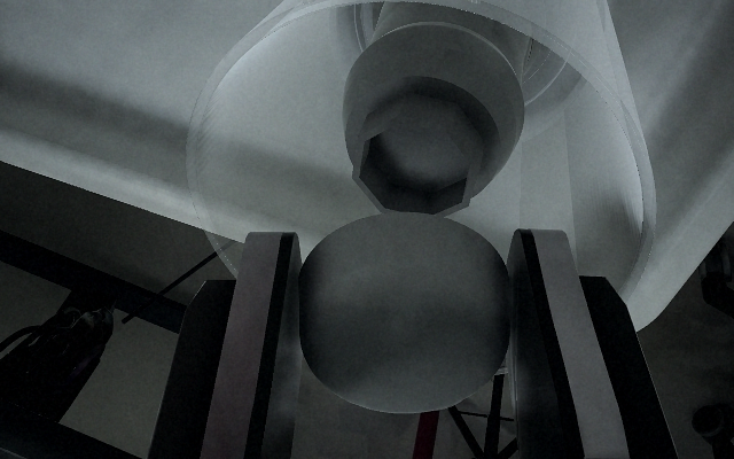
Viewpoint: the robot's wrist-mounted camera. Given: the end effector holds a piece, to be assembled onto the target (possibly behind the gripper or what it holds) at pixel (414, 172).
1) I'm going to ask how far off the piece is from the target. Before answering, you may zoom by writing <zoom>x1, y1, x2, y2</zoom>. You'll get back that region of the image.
<zoom>160, 9, 610, 459</zoom>
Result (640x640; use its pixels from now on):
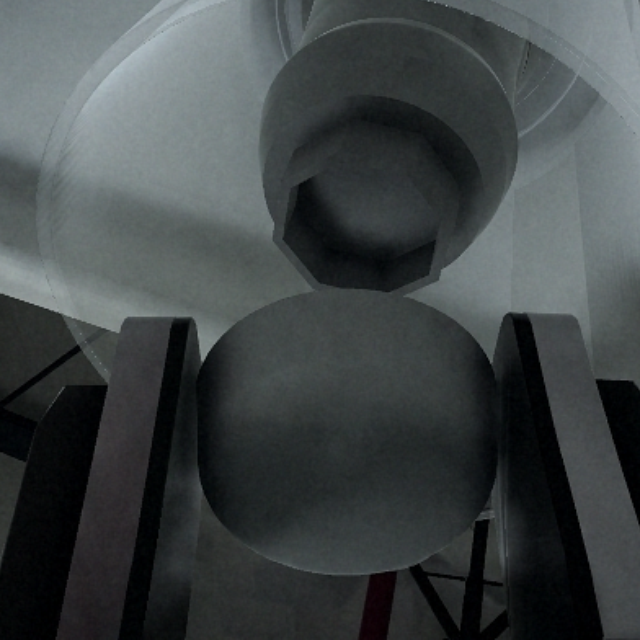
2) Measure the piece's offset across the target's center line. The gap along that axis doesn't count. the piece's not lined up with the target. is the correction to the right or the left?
to the left
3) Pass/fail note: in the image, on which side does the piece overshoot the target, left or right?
Right
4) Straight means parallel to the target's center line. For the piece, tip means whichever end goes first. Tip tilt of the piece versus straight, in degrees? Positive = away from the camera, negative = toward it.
+3°
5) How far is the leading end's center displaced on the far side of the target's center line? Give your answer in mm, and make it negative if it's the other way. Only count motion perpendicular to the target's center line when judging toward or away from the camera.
-4.5
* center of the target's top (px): (361, 231)
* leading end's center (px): (345, 406)
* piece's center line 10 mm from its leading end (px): (347, 481)
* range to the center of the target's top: 13.5 cm
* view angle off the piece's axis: 45 deg
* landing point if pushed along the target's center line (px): (394, 211)
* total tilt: 12 deg
